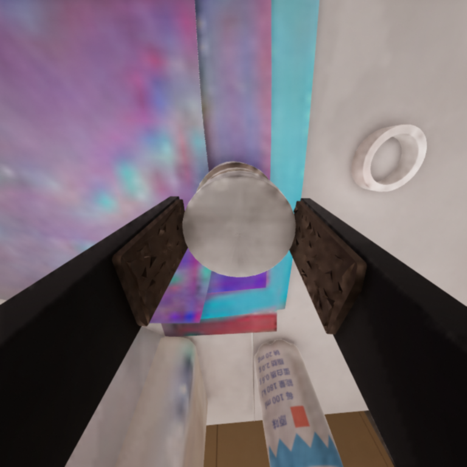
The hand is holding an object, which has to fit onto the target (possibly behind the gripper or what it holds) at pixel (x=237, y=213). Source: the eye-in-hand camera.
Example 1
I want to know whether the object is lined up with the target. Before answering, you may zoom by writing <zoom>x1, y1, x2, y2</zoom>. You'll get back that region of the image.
<zoom>160, 150, 320, 310</zoom>
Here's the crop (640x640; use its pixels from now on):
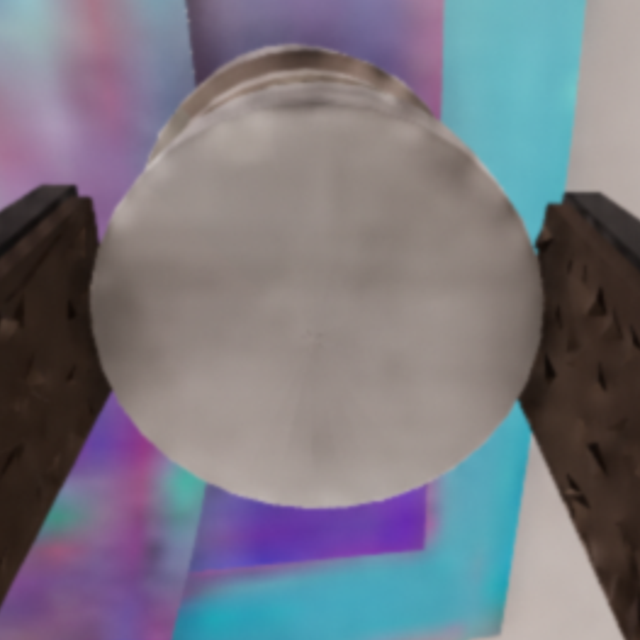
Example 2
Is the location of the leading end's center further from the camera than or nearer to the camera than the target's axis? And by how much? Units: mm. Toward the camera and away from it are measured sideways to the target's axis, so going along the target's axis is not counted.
Further, 2 mm
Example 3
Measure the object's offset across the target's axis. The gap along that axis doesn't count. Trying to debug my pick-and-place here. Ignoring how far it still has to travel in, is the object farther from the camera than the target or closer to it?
Farther
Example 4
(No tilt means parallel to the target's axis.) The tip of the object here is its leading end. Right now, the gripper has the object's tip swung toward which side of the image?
Right
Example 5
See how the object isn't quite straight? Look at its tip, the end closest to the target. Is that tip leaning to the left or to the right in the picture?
Right
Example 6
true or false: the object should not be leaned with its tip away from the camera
false
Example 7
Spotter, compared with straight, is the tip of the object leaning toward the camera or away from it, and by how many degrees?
Toward the camera, 3°
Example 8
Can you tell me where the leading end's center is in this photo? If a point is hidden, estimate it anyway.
[315, 283]
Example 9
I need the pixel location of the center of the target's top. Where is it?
[309, 251]
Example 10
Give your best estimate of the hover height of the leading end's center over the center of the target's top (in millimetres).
7 mm
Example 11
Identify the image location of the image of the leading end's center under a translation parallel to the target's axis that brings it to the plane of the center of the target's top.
[311, 266]
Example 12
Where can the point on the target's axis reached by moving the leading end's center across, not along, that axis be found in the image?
[313, 267]
